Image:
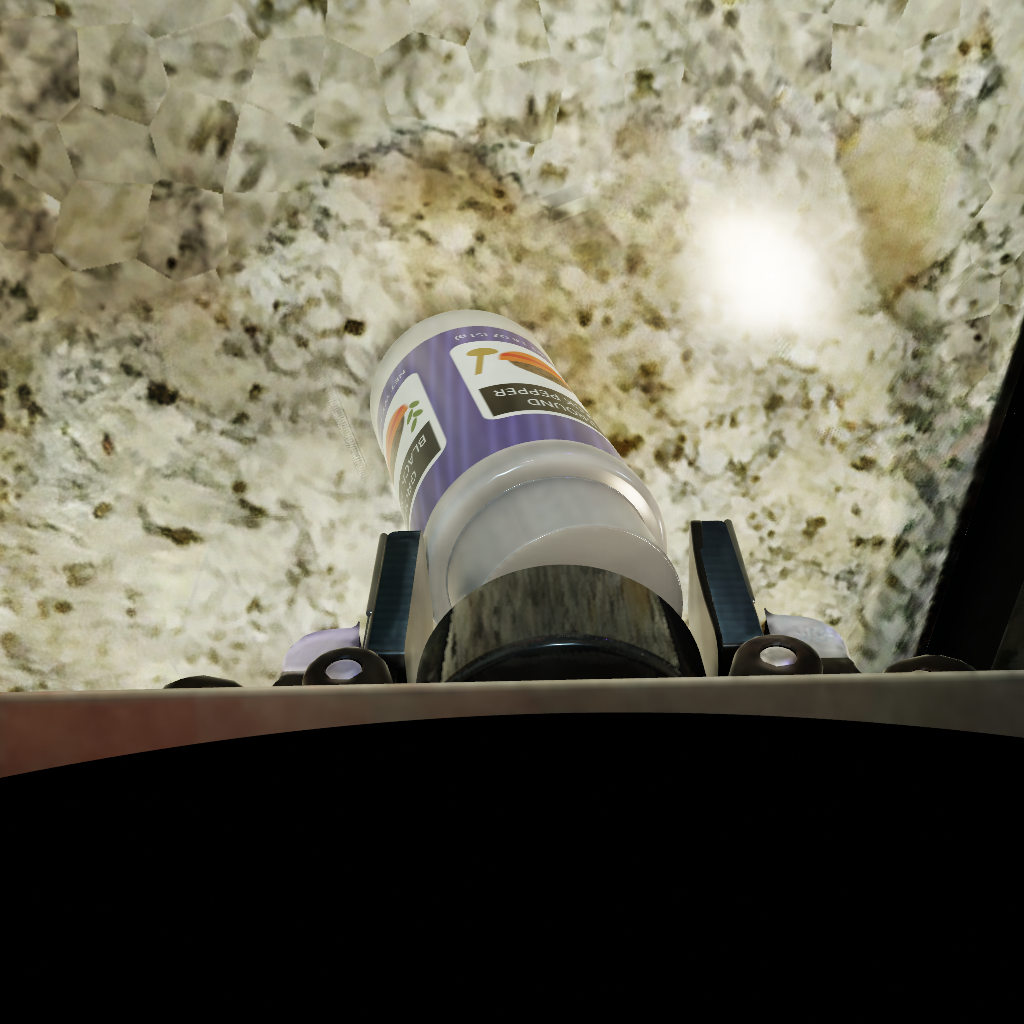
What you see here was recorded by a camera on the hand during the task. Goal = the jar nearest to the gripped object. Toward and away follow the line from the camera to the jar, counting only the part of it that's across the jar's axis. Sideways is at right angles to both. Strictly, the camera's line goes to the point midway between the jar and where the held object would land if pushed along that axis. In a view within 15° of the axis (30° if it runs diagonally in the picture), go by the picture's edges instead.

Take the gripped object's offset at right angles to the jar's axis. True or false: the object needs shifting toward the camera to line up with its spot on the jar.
False
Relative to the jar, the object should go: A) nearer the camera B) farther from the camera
B
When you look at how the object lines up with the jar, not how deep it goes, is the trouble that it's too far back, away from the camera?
No
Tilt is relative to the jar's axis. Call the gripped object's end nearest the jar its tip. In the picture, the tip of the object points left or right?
right
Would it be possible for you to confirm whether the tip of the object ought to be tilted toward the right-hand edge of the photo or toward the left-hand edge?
It ought to be tilted toward the left-hand edge.
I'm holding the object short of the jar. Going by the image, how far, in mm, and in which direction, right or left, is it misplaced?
7.2 mm, left
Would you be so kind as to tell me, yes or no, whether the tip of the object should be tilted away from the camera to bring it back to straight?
No
